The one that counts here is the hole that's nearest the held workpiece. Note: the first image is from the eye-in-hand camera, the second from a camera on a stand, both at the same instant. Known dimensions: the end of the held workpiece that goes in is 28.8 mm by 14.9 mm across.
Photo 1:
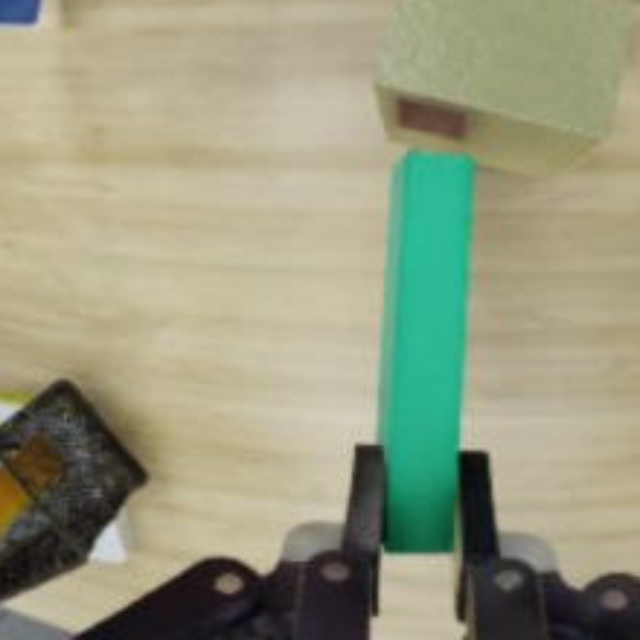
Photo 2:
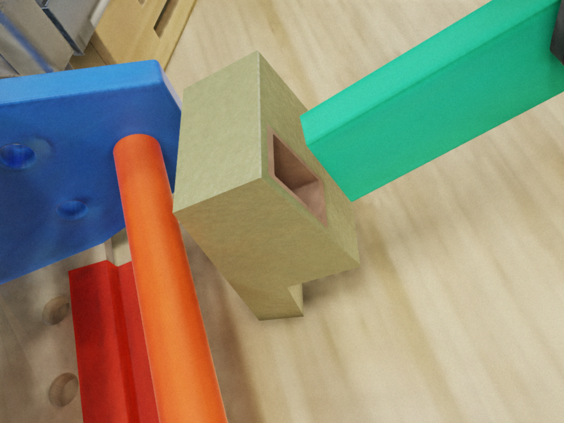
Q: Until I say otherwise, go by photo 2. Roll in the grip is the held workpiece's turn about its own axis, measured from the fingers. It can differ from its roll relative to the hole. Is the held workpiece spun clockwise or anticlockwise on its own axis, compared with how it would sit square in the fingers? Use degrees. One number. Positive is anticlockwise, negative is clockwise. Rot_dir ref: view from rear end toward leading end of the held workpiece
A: -8.0
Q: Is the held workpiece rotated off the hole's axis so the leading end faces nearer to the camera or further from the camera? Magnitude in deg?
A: 7.3° nearer
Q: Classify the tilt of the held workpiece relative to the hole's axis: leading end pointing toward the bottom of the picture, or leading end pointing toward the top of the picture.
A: down
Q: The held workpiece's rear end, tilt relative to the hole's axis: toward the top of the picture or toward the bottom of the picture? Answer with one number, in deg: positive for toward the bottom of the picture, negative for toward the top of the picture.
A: -7.4
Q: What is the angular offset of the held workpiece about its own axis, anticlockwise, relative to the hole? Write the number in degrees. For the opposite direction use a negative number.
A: -9.1
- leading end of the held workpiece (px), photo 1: [429, 162]
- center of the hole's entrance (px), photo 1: [430, 120]
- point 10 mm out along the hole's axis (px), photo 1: [420, 160]
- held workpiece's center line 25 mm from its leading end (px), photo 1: [423, 269]
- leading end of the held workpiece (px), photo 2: [325, 160]
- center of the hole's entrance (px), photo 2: [298, 178]
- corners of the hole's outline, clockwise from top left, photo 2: [272, 133], [318, 180], [322, 219], [274, 175]
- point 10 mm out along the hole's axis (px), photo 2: [326, 167]
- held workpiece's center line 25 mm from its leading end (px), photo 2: [398, 119]
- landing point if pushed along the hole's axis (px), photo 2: [297, 171]
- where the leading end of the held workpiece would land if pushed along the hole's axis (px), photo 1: [440, 122]
